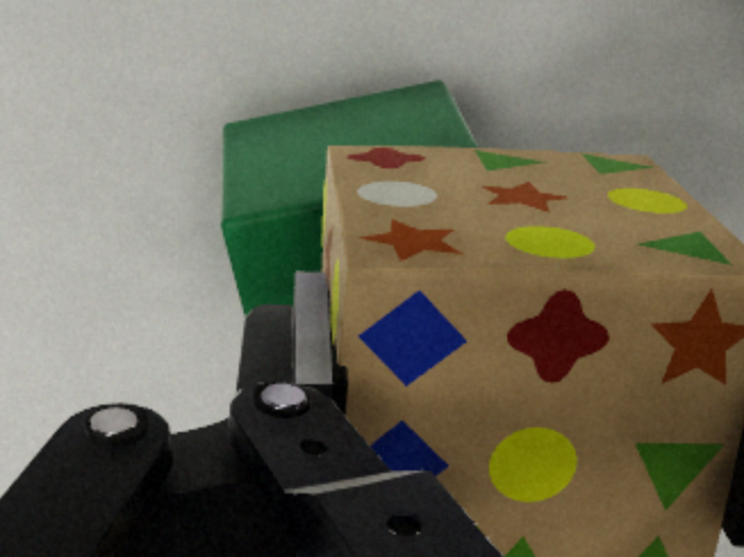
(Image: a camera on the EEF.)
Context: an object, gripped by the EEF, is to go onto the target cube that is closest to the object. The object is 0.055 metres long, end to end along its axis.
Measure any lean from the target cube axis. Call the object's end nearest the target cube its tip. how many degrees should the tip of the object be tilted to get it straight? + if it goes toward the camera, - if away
+6°
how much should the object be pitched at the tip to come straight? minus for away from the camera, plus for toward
+6°
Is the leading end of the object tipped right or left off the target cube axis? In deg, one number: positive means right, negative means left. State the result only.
1
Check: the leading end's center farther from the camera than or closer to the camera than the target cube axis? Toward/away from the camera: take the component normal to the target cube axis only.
Closer
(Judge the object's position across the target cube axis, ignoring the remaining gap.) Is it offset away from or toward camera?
Toward
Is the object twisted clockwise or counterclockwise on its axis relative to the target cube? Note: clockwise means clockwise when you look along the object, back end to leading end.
Clockwise
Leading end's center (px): (472, 293)
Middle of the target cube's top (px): (376, 313)
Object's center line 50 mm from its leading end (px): (528, 443)
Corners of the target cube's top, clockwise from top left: (217, 223), (493, 167), (517, 392), (275, 439)
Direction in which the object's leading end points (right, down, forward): [-0.02, -0.44, 0.90]
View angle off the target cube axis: 31 deg
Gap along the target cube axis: 9.9 mm
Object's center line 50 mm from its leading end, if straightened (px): (543, 474)
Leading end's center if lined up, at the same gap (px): (383, 341)
